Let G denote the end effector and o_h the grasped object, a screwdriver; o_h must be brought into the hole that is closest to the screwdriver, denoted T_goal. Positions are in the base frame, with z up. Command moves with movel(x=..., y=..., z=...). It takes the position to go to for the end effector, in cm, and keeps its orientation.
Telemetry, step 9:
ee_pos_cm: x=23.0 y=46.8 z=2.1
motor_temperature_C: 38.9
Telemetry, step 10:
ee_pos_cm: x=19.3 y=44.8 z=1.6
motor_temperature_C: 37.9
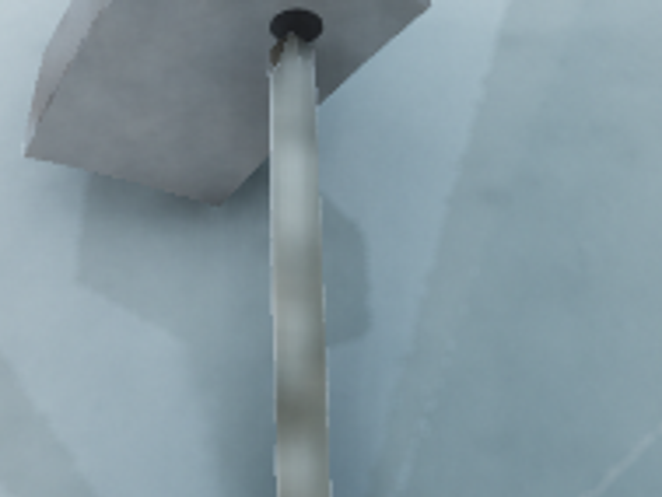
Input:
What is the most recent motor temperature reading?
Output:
37.9 C
